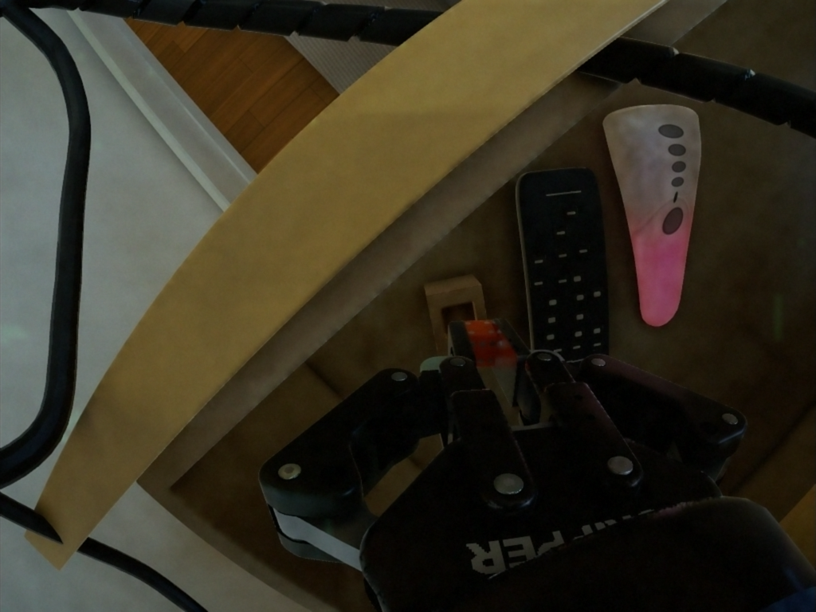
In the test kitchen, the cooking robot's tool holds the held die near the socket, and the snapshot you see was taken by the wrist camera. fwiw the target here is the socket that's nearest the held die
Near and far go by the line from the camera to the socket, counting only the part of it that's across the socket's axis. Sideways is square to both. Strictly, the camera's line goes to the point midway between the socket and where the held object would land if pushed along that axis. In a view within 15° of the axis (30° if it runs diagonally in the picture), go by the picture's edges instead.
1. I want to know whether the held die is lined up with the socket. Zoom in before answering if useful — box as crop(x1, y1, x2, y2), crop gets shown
crop(420, 260, 520, 360)
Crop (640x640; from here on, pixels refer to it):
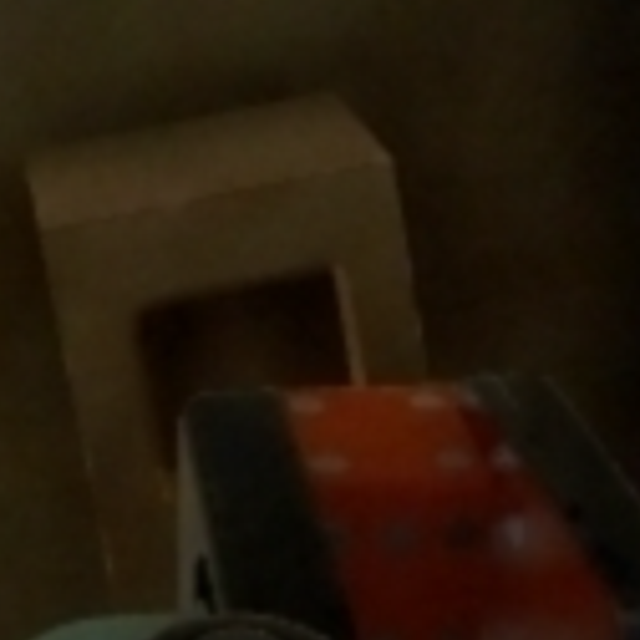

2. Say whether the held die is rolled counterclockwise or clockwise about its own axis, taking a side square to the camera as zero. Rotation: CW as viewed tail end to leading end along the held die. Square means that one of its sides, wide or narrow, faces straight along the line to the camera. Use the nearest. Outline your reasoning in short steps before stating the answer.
Across its leading end, its midline runs from (241, 482) to (456, 474)
Square to the camera, that would run from (248, 518) to (452, 437)
So it's rolled about 22° clockwise
Answer: Clockwise

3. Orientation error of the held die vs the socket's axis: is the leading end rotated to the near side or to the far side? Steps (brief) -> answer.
If it were straight, the held die would be seen about 21° from end-on
It's seen about 31° from end-on
Its tail end leans 31 - 21 = 10° to the far side, so its leading end points to the near side
Answer: Near side

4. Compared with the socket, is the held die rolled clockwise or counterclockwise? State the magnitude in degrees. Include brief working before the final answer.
Across its leading end, its midline runs from (241, 482) to (456, 474)
Matched to the socket, that would run from (242, 500) to (456, 456)
So it's rolled about 11° clockwise
Answer: Clockwise, 11 degrees

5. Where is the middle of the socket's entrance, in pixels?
(254, 387)

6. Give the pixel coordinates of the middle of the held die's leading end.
(350, 478)

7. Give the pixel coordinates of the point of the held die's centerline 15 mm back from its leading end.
(393, 589)

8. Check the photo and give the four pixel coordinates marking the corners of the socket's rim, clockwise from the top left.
(125, 304), (345, 258), (379, 467), (165, 512)

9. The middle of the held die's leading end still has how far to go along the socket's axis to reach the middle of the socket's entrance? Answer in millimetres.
26.6 mm

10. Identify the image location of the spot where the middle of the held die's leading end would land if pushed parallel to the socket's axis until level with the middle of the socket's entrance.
(294, 368)

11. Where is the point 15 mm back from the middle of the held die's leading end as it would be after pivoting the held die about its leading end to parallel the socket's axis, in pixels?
(388, 555)
